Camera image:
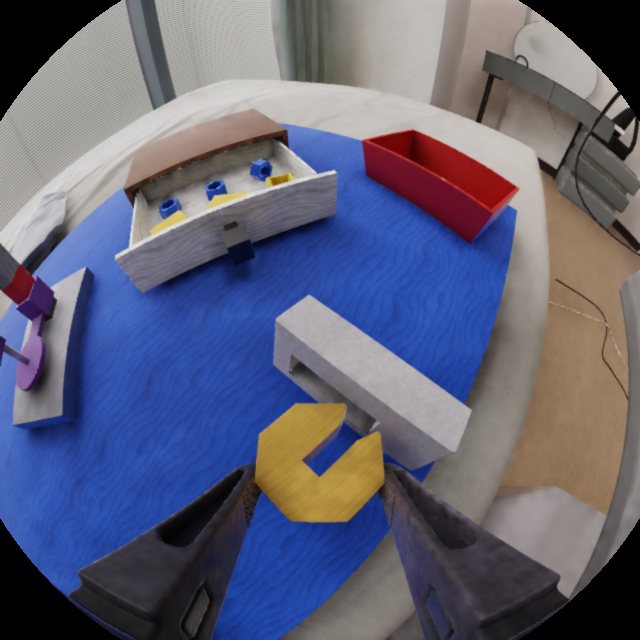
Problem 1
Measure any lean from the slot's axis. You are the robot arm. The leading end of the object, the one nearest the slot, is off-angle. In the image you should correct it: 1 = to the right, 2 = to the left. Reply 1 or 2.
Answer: 2

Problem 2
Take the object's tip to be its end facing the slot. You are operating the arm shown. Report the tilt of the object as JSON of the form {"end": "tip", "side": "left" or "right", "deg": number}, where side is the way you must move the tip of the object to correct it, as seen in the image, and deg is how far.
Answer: {"end": "tip", "side": "left", "deg": 6}

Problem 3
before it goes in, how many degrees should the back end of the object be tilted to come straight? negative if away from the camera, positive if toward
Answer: +8°

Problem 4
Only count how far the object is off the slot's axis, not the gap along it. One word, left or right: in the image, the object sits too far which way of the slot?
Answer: right

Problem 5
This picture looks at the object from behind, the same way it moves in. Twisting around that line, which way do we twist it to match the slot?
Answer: Clockwise.
